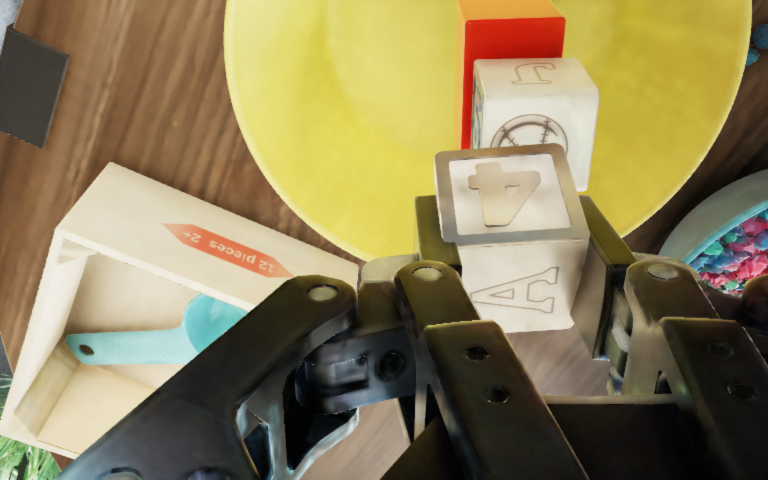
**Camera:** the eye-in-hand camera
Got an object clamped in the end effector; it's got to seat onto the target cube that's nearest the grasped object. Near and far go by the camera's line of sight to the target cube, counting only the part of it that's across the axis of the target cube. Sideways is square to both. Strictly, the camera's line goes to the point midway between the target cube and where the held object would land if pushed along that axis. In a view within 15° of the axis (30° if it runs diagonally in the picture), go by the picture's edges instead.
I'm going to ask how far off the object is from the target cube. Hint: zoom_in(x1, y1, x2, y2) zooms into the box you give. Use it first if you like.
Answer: zoom_in(340, 0, 750, 410)
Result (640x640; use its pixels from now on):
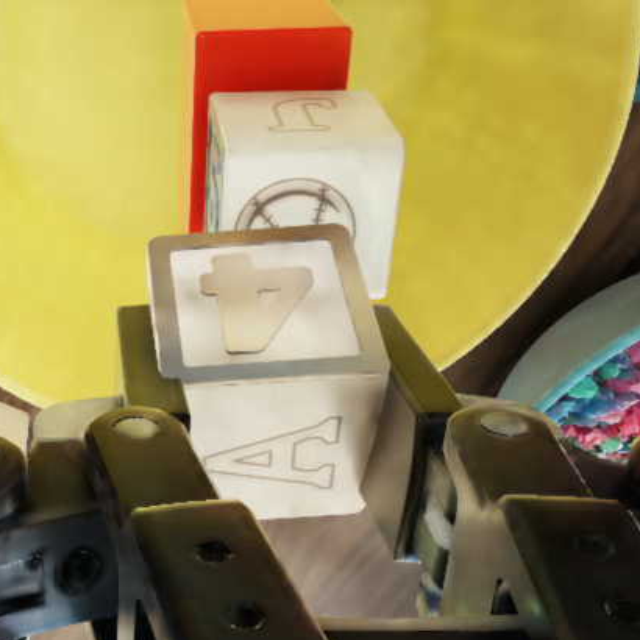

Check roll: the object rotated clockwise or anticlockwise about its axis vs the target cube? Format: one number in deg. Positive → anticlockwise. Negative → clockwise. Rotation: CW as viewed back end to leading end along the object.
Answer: 3

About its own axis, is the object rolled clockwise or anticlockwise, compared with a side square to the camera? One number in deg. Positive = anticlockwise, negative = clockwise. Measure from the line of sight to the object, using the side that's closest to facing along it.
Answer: -10

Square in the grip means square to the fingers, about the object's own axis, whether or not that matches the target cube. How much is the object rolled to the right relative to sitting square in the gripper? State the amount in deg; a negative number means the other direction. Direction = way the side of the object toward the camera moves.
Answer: -6

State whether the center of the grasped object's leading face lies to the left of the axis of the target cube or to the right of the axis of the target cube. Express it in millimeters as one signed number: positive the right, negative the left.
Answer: -14

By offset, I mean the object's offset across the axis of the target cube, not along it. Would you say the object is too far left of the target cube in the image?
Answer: Yes

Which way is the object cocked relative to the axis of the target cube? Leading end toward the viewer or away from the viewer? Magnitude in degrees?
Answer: 14° toward
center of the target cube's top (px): (308, 227)
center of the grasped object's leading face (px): (243, 304)
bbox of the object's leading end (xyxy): [145, 218, 347, 378]
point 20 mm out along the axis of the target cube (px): (328, 278)
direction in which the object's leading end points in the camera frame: [-0.02, -0.71, 0.70]
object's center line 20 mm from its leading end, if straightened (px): (258, 370)
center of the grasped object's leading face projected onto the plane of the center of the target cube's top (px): (227, 238)
